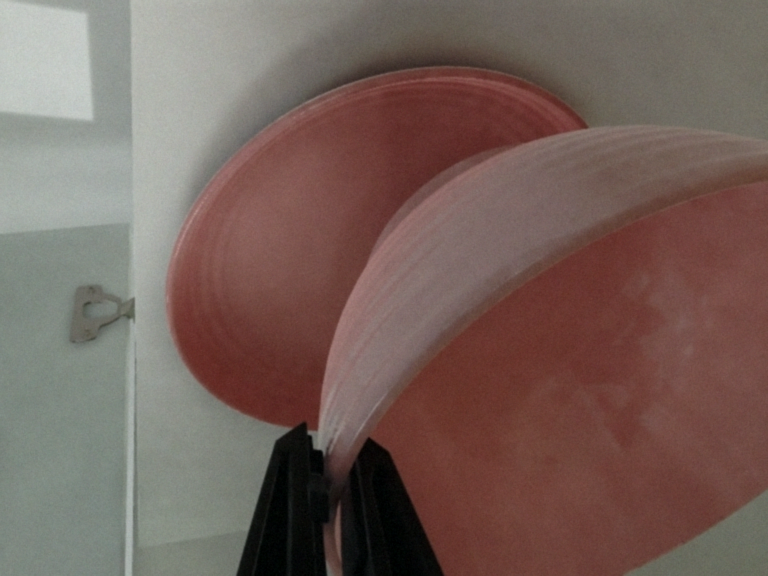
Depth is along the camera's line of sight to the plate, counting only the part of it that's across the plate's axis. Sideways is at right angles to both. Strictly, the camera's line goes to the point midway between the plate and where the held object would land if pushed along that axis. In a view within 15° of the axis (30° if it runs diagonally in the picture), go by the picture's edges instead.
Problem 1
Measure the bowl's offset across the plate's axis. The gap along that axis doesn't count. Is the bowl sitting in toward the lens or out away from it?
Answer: in
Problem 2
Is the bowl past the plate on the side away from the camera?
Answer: No
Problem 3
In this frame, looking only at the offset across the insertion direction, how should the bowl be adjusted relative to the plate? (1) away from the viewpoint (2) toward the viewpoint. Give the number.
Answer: 1
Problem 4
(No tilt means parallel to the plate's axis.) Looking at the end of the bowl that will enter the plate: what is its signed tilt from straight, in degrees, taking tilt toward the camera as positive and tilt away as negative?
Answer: -5°
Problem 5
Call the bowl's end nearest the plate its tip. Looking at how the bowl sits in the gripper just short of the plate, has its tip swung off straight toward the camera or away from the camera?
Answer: Its tip has swung 5° away from the camera.
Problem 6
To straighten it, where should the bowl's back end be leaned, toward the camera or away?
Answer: It should be leaned away from the camera.
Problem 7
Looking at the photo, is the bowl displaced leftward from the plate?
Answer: No
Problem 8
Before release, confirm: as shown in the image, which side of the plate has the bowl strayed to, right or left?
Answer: Right
